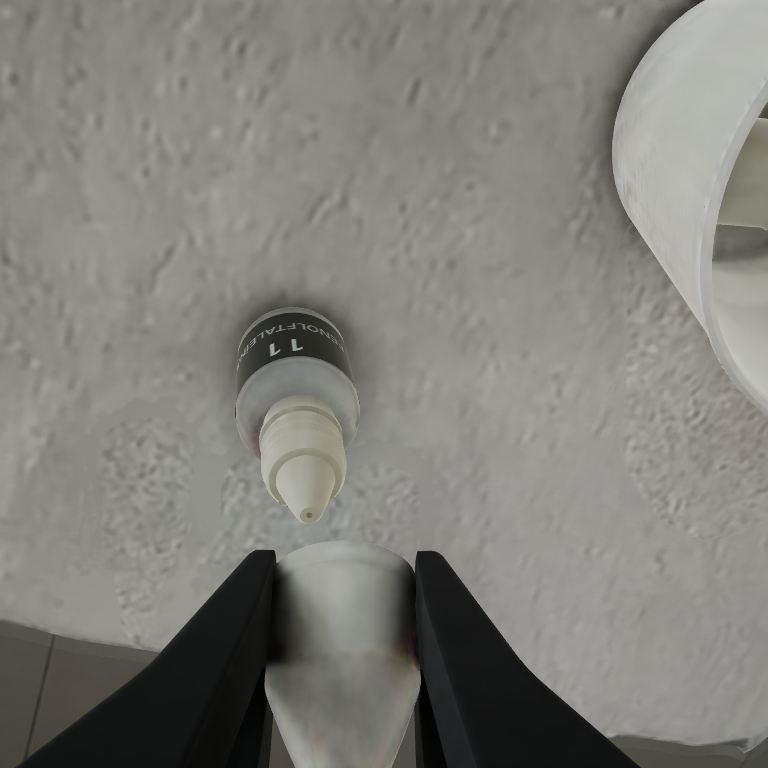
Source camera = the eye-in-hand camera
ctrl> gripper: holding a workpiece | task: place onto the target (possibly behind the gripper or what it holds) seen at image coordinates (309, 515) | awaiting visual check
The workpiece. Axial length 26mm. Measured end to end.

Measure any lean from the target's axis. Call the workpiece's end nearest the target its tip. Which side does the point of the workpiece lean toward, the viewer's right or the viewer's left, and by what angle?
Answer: The viewer's right, 4°
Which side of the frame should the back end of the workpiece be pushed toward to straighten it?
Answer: Right
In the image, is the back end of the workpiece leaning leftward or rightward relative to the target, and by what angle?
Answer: Leftward, 4°
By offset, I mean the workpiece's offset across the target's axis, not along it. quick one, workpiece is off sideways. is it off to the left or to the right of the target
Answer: to the right
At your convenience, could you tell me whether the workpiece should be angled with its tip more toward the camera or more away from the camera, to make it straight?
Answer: Away
